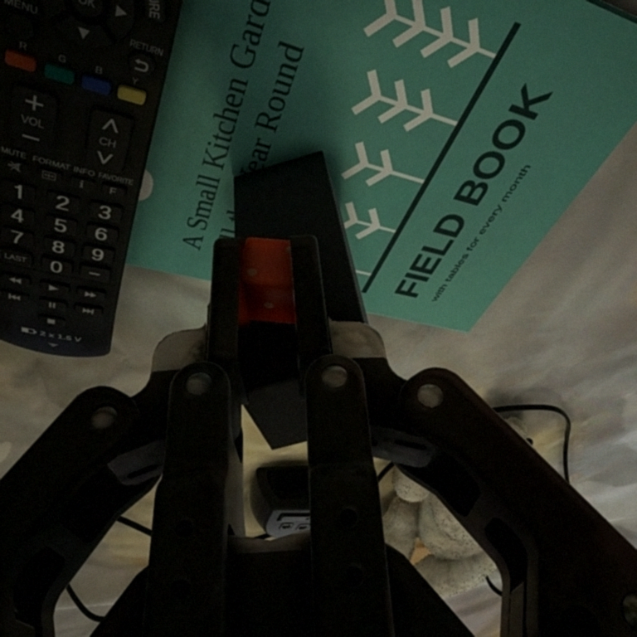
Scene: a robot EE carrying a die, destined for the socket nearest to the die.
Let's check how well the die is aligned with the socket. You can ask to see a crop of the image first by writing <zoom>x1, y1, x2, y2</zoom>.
<zoom>200, 260, 350, 410</zoom>
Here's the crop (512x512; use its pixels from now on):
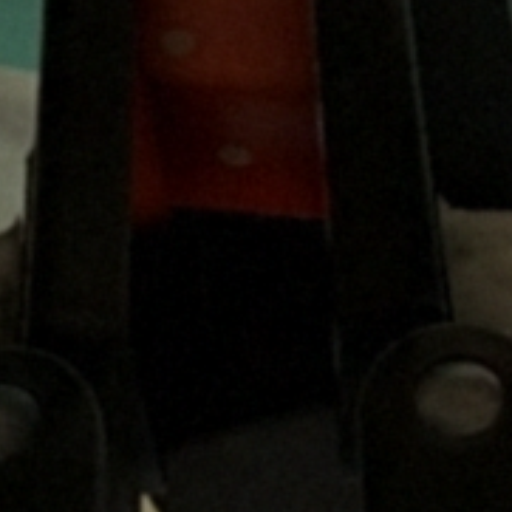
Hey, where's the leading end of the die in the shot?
(260, 137)
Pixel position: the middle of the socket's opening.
(303, 221)
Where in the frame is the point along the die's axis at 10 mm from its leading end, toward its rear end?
(250, 57)
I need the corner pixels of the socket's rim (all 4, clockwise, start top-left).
(193, 174), (397, 116), (423, 273), (202, 334)
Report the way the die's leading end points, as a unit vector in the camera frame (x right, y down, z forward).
[0.01, 0.58, 0.81]
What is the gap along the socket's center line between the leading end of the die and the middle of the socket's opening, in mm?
10.4
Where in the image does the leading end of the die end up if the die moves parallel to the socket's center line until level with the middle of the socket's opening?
(299, 221)
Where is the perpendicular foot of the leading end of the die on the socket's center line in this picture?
(264, 137)
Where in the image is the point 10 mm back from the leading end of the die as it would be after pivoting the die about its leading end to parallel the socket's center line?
(219, 48)
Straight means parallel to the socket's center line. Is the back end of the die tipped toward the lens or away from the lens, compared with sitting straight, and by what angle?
Toward the lens, 12°
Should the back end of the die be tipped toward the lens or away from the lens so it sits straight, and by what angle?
Away from the lens, 12°
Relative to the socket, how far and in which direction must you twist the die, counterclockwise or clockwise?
Twist it 15° counterclockwise.
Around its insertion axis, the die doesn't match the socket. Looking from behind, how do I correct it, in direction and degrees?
Counter-clockwise by 15°
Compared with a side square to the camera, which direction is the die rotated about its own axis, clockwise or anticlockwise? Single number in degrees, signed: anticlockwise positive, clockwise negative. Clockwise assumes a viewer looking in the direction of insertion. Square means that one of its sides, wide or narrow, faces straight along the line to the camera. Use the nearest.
-15
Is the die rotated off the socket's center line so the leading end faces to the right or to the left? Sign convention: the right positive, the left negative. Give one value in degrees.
-11
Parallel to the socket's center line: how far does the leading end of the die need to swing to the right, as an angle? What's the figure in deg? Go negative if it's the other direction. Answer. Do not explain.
11
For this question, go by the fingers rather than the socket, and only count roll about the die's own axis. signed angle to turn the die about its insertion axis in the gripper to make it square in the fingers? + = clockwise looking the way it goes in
-11°
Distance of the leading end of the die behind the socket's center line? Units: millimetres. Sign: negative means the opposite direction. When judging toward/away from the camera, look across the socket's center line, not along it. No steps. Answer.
0.2
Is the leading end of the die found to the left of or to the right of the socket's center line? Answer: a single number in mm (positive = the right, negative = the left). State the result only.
-0.3
